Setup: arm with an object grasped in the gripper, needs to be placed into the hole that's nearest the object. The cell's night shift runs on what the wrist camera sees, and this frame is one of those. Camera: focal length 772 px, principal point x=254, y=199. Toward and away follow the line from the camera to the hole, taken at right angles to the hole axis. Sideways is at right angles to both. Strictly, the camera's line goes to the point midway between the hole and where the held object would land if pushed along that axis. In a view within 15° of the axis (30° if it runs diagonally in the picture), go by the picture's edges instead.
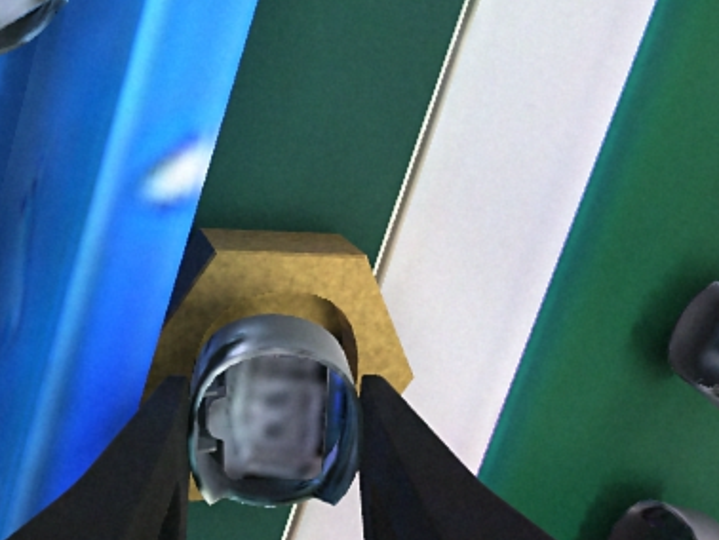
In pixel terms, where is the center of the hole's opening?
x=276, y=380

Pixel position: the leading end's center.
x=270, y=397

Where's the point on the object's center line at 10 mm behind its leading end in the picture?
x=274, y=430

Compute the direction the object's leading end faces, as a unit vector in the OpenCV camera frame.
[-0.04, -0.23, 0.97]

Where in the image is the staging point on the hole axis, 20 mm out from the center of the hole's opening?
x=315, y=442

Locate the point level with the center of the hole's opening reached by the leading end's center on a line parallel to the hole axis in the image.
x=251, y=364

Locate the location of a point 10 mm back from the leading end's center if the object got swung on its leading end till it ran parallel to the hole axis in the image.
x=289, y=430

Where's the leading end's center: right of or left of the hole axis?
Left

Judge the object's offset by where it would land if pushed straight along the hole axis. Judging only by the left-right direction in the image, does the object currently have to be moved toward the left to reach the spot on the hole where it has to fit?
No

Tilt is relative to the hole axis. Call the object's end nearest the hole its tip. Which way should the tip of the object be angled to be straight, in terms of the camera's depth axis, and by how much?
Toward the camera, 7°

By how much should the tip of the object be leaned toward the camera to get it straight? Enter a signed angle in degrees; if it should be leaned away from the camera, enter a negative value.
7°

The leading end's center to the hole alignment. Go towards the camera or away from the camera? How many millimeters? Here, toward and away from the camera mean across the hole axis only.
5.3 mm away
